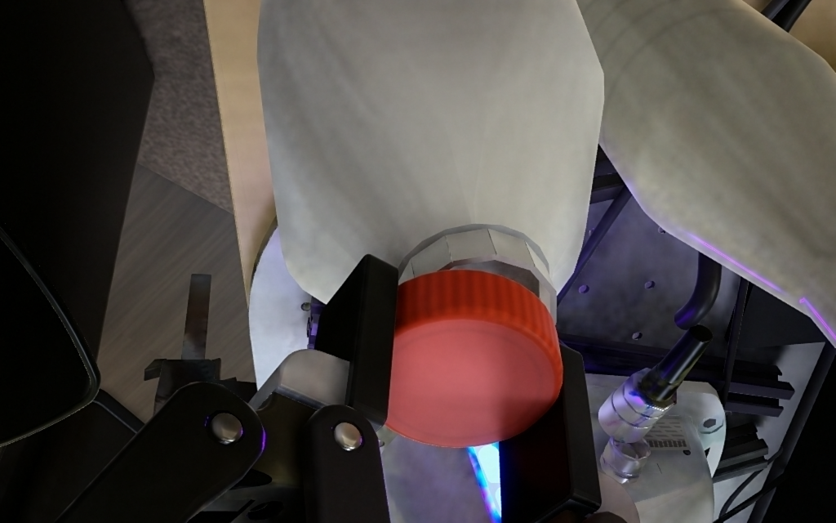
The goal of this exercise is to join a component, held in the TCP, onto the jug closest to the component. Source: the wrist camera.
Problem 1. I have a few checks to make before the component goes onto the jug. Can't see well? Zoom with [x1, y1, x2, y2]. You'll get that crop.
[310, 170, 650, 510]
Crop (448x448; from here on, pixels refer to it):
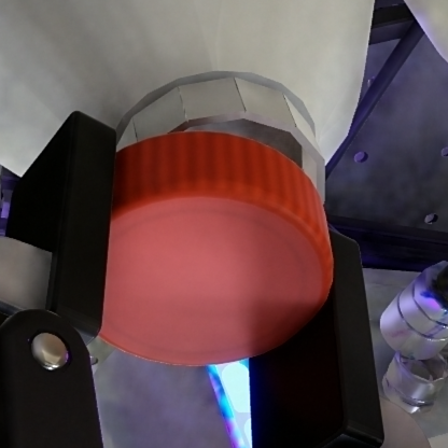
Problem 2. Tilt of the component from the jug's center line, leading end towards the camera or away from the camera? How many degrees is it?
Towards, 1°
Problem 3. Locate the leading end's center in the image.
(195, 223)
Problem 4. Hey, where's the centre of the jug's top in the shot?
(223, 199)
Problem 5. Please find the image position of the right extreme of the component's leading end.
(323, 203)
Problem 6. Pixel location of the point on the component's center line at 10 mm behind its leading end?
(197, 271)
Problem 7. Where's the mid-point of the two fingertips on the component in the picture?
(187, 209)
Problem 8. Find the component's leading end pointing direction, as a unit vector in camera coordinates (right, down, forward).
[0.01, -0.64, 0.77]
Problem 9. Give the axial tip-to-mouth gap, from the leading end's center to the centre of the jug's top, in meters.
0.0047 m
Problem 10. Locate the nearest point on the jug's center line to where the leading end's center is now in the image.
(228, 218)
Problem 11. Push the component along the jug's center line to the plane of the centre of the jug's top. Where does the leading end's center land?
(190, 204)
